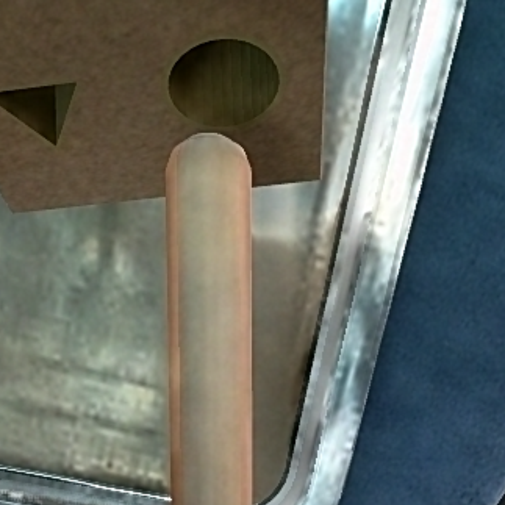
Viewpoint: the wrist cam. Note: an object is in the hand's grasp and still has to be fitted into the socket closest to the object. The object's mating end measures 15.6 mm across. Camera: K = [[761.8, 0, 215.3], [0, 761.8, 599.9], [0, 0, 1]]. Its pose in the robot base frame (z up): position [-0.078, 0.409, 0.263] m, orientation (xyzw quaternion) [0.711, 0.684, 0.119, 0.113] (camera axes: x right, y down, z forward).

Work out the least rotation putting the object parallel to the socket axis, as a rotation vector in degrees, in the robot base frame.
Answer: [-1, -14, 2]
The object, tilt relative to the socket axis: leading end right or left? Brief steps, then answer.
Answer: Leading end at [207, 142]
50 mm back along its center line: [210, 424]
If it were straight, that would be at [218, 408]
The difference has a component of 10.0 px left
At about 5.49 px/mm, that's 10.0 / 5.49 = 1.8 mm
Its rear end leans asin(1.8 / 50) = 2° that way, so its leading end points right
Answer: Right
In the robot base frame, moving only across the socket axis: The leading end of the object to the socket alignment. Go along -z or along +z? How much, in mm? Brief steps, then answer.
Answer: Move right ≈ 3.4 mm, along [-0.01, 1.00, 0.03]
Move farther from the camera ≈ 7.4 mm, along [0.43, 0.03, -0.90]
z: 3.4 × 0.03 + 7.4 × -0.9 = -6.6 mm
Answer: 6.6 mm -z
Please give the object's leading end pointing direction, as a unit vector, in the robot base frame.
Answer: [-0.98, 0.03, -0.20]
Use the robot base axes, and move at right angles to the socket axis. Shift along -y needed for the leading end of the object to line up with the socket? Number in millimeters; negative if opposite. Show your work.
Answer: Move right ≈ 3.4 mm, along [-0.01, 1.00, 0.03]
Move farther from the camera ≈ 7.4 mm, along [0.43, 0.03, -0.90]
y: 3.4 × 1.0 + 7.4 × 0.03 = 3.6 mm
Answer: -3.6
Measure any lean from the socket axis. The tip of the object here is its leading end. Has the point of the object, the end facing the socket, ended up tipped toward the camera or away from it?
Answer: Toward the camera
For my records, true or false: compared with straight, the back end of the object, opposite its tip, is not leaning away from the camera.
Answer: False
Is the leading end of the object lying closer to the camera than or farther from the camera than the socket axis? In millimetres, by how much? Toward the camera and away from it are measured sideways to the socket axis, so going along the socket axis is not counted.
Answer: 7.4 mm closer
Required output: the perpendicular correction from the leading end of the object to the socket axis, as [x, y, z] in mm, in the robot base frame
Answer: [3.1, 3.6, -6.6]
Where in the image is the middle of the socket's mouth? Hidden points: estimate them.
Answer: [223, 86]
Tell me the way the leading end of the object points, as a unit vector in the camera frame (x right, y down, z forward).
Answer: [-0.01, -0.99, -0.13]
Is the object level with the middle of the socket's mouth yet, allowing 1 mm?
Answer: No
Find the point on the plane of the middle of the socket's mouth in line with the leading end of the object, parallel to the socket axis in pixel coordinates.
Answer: [204, 55]
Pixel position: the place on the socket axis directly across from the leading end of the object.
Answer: [227, 169]
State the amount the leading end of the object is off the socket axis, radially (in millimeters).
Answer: 8.1
